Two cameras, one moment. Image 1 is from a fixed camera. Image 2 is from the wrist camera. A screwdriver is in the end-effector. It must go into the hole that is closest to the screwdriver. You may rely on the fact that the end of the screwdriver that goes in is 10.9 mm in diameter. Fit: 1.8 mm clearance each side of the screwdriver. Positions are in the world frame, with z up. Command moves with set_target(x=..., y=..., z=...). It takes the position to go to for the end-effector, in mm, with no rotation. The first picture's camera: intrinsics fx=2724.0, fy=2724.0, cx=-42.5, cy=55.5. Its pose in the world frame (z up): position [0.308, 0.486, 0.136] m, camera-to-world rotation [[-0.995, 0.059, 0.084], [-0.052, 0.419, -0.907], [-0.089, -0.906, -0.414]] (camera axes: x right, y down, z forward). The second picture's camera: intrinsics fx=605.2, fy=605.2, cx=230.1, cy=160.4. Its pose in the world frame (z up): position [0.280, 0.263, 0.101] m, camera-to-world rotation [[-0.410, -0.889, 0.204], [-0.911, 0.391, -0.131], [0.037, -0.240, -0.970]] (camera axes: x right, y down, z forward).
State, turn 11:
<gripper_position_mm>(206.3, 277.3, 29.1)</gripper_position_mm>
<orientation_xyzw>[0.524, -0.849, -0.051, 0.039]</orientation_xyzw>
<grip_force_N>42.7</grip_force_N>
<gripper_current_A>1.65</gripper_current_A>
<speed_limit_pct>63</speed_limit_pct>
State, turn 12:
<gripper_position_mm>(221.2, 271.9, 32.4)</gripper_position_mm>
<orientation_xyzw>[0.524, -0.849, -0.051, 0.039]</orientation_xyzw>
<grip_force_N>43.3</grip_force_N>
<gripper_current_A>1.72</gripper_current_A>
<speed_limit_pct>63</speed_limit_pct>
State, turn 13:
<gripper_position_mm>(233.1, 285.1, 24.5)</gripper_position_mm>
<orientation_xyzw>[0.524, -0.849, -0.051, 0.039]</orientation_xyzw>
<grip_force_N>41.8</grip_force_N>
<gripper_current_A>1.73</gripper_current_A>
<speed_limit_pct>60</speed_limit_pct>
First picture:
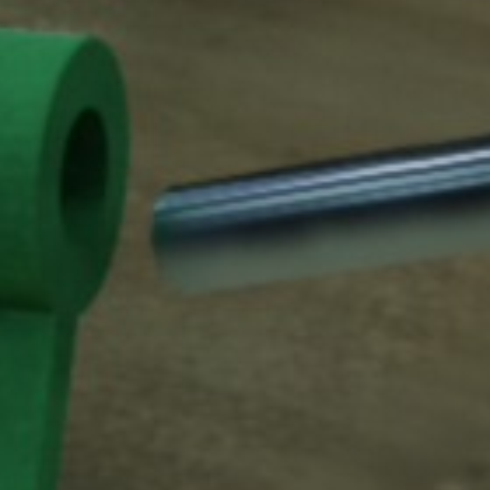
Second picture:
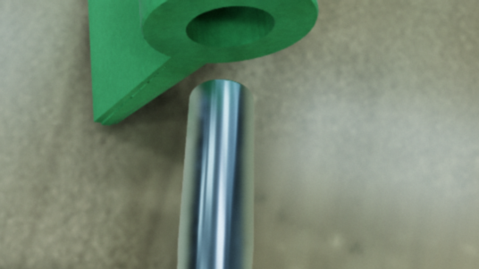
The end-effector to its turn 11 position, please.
set_target(x=206.3, y=277.3, z=29.1)
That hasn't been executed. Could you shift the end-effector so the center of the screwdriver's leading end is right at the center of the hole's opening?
set_target(x=242.2, y=279.6, z=29.2)
